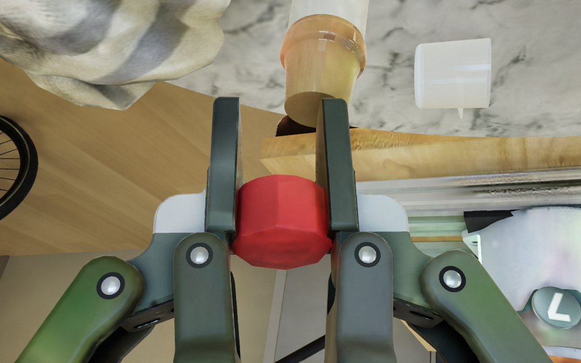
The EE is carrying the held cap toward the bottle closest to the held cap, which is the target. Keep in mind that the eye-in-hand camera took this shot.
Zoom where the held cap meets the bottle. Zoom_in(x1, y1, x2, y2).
zoom_in(120, 0, 410, 290)
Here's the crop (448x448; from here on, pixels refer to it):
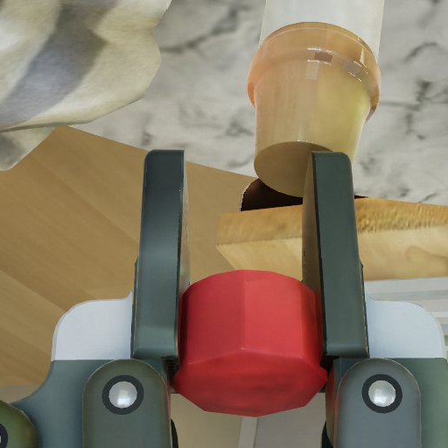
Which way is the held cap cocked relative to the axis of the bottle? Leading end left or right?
Left
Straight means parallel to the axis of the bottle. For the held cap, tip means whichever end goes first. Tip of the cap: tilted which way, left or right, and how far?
8.7° to the left
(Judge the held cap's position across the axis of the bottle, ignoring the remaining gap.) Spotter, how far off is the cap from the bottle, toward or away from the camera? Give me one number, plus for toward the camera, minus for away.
+1.3 mm
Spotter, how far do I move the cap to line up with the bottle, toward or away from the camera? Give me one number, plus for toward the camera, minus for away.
-1.3 mm
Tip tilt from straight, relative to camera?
8.0° away from the camera.
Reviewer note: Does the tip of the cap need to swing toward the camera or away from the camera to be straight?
The tip needs to swing 8.0° toward the camera.
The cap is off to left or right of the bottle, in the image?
Left
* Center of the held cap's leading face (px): (248, 308)
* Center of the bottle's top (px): (301, 171)
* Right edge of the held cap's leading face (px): (318, 310)
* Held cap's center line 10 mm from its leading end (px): (249, 361)
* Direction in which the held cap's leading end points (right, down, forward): [-0.02, -0.83, 0.56]
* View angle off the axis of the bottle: 55.6°
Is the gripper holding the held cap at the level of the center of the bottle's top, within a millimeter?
No
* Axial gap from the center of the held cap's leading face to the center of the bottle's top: 29.8 mm
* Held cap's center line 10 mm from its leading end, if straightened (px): (239, 364)
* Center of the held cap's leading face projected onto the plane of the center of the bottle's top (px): (272, 162)
